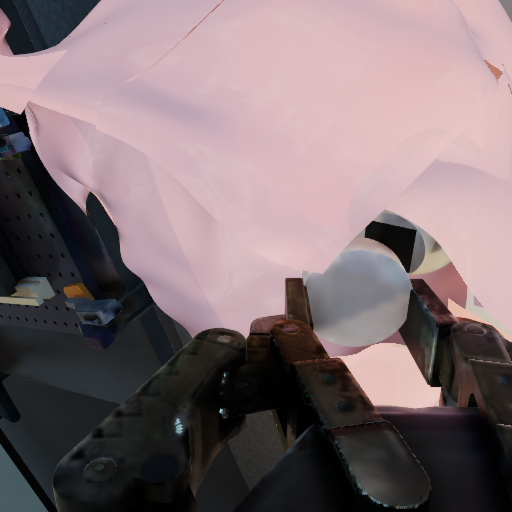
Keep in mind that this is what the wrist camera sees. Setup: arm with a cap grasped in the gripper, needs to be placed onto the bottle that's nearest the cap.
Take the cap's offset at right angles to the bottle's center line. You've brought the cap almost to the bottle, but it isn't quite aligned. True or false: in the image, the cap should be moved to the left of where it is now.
False

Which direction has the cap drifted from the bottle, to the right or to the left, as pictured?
It has drifted to the left.

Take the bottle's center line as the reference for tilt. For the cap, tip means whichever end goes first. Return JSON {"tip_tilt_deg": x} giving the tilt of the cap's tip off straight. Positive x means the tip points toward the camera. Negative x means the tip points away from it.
{"tip_tilt_deg": -19}

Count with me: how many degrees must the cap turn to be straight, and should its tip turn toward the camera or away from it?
19 degrees, toward the camera.

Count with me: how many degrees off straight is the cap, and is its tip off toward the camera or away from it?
19 degrees, away from the camera.

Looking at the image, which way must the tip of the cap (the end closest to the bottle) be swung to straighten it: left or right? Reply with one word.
right

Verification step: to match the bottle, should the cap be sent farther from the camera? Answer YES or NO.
NO

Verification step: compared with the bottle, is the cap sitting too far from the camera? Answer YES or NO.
YES
